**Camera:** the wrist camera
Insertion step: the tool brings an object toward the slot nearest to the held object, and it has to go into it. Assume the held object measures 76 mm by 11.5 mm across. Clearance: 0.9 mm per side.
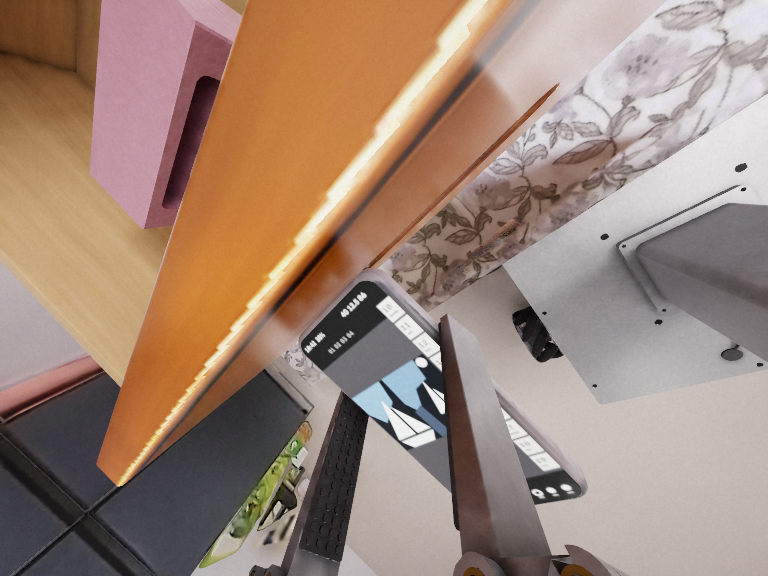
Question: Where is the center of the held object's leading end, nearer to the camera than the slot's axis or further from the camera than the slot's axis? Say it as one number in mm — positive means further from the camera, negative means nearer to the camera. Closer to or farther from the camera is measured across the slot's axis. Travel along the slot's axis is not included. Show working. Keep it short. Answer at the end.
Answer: Leading end at (327, 305), slot at (190, 153)
Gap along the axis ≈ 103.7 mm
Pushed straight in, it lands at (192, 157)
Its miss has a component of 4.1 px further from the camera
Scale that way ≈ 1.68 px/mm
Offset = 4.1 / 1.68 = 2.4 mm
=> +2.4
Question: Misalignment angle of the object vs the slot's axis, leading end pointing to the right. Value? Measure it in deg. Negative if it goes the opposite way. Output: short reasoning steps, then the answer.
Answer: Leading end at (327, 305)
50 mm back along its center line: (392, 368)
If it were straight, that would be at (388, 372)
The difference has a component of 5.8 px to the right
At about 1.84 px/mm, that's 5.8 / 1.84 = 3.2 mm
Its tail end leans asin(3.2 / 50) = 4° that way, so its leading end points to the left
=> -4
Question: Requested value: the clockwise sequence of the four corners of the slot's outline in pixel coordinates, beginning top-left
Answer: (199, 72), (228, 84), (185, 207), (160, 209)
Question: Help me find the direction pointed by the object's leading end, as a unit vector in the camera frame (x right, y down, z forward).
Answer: [-0.71, -0.70, -0.07]
